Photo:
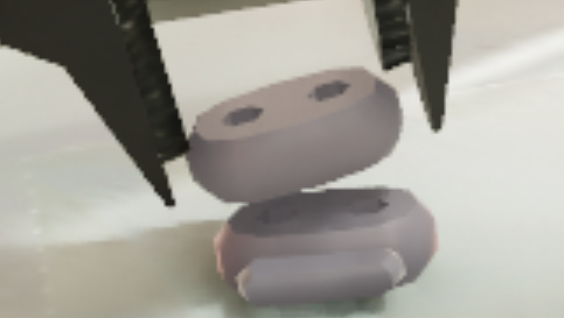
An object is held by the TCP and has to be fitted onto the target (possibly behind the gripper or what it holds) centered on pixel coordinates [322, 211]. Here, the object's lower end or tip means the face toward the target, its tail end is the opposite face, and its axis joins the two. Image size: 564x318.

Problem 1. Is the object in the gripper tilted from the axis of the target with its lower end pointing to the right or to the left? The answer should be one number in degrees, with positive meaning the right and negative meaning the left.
7
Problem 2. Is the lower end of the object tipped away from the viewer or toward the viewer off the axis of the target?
away
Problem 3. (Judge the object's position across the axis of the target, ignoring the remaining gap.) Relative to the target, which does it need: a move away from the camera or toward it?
toward
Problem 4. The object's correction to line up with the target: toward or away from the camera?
Toward
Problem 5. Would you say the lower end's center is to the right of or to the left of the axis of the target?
left
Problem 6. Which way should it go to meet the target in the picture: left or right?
Right
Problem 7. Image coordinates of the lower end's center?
[303, 166]
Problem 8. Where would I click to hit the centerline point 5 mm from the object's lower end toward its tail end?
[291, 122]
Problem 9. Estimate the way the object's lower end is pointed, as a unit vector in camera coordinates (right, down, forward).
[0.21, 0.86, 0.46]
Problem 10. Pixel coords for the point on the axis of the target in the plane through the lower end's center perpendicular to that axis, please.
[318, 187]
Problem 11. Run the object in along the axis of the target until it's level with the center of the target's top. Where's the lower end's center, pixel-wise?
[307, 190]
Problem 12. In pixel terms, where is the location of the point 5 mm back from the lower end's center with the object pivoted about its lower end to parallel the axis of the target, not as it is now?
[297, 120]
